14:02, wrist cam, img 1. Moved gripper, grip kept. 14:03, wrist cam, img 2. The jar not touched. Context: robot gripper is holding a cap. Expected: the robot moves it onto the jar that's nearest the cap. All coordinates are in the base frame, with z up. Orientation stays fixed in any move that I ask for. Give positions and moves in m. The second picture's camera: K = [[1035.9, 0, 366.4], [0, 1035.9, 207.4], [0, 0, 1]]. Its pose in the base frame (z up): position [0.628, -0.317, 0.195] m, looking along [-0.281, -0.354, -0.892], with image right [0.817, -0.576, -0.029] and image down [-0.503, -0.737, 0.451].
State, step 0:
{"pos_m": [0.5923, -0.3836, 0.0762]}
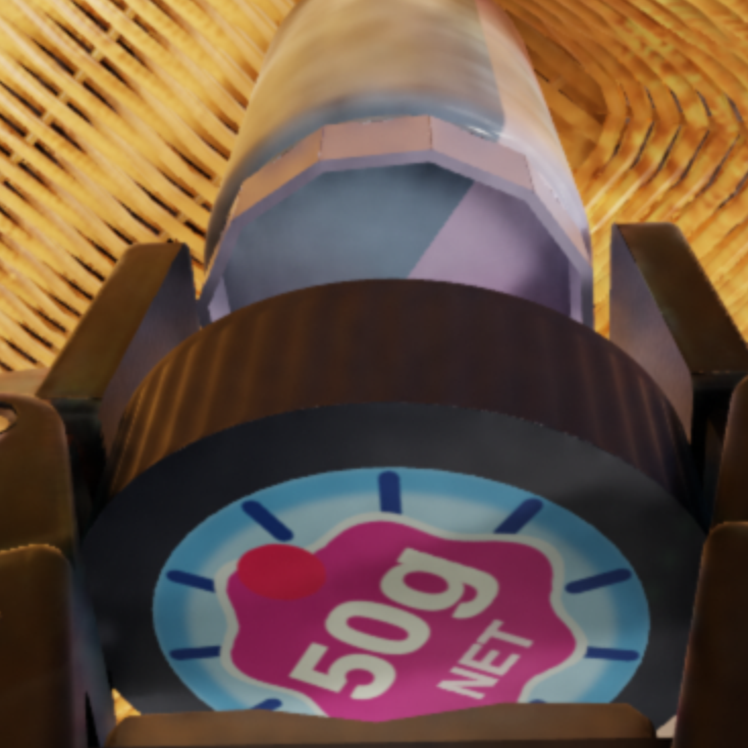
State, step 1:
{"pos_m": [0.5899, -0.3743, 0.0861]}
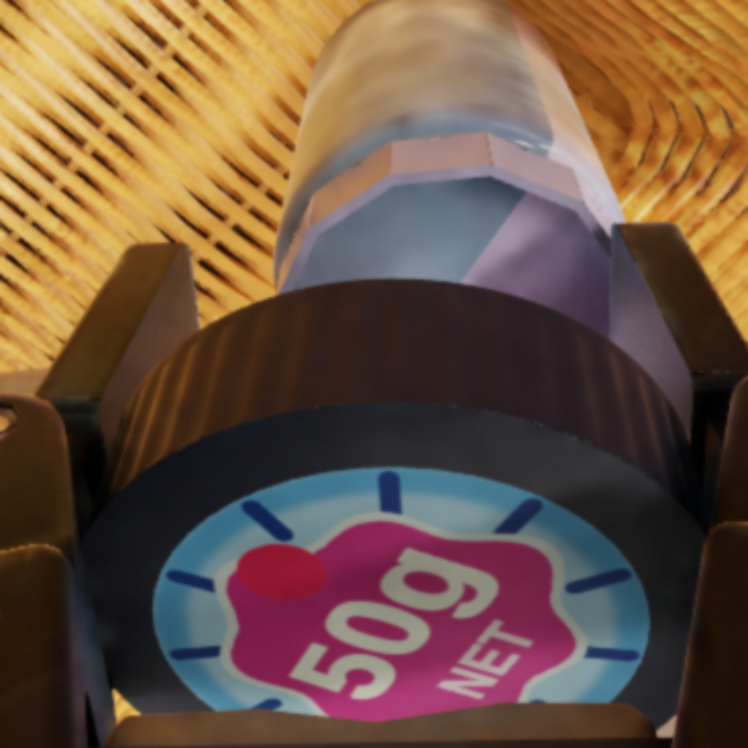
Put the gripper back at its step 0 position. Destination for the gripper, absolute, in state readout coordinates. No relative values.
[0.5923, -0.3836, 0.0762]
